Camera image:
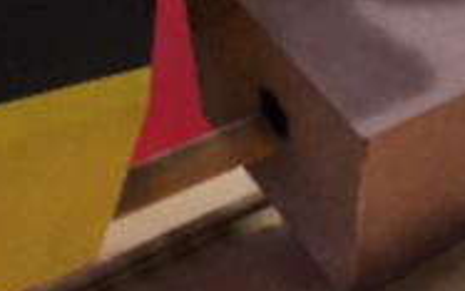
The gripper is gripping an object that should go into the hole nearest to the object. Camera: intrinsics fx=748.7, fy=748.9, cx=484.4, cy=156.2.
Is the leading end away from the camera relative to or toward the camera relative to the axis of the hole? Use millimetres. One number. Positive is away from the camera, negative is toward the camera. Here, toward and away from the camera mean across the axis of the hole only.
2.6
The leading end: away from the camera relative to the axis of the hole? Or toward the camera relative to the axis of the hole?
Away
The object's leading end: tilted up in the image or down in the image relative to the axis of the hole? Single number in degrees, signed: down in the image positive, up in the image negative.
0
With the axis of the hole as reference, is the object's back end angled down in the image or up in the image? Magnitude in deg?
0 degrees
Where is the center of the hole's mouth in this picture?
(274, 113)
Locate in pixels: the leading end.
(267, 131)
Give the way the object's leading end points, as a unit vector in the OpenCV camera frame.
[0.74, -0.40, 0.54]
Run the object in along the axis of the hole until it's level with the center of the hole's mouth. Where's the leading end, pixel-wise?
(275, 128)
